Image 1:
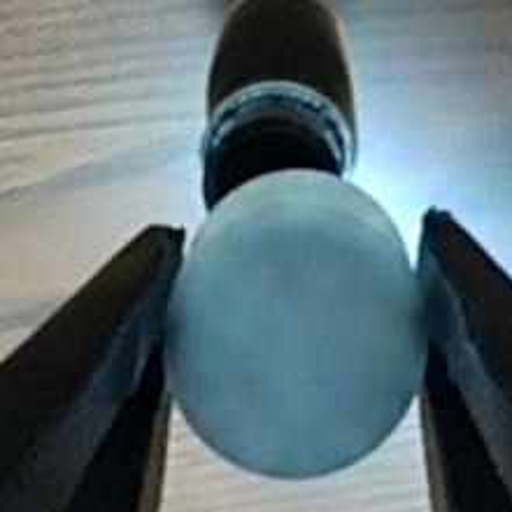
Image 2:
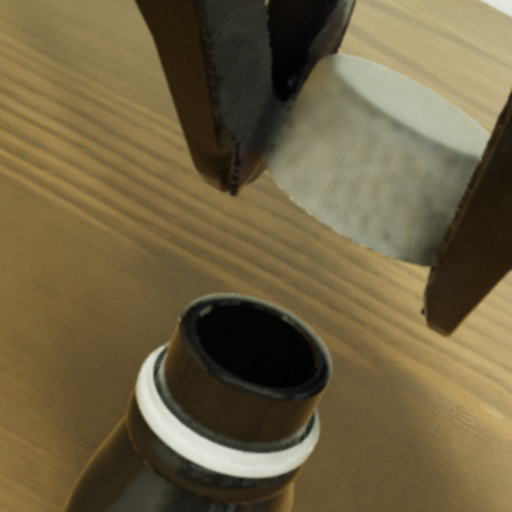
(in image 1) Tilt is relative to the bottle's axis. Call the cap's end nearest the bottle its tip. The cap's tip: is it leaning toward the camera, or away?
away
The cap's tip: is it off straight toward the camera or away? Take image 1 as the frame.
Away, by 11°.
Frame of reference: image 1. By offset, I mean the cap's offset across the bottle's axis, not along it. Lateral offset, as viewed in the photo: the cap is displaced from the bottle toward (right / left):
Right
